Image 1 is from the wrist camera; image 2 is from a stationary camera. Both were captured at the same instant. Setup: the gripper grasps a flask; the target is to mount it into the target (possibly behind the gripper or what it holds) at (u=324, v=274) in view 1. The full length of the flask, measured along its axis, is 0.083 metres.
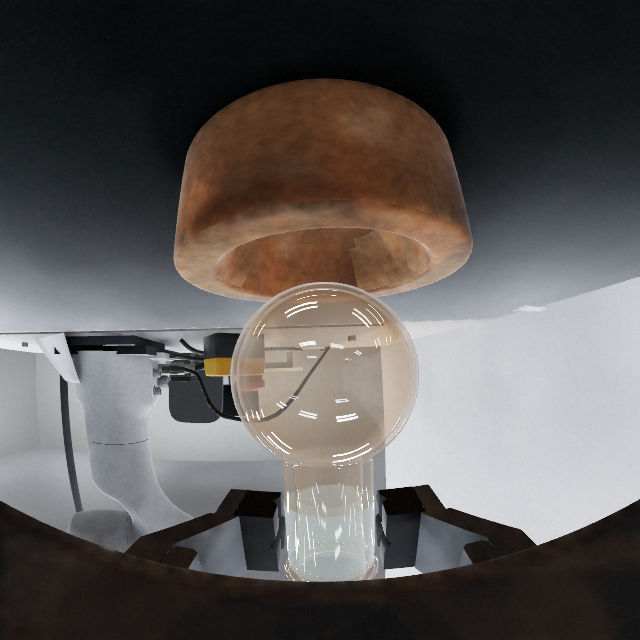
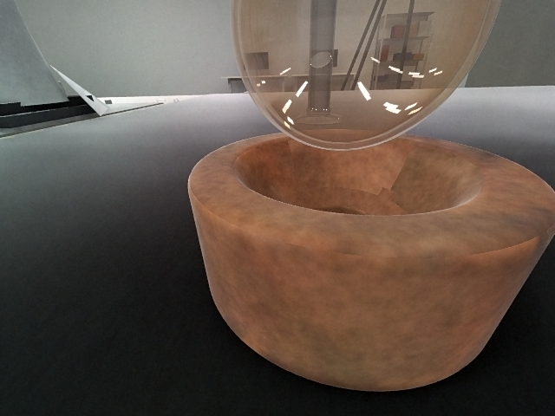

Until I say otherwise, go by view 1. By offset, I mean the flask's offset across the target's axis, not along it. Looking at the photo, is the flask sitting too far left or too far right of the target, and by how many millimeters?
Too far left, 1 mm

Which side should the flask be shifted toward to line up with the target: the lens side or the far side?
the lens side
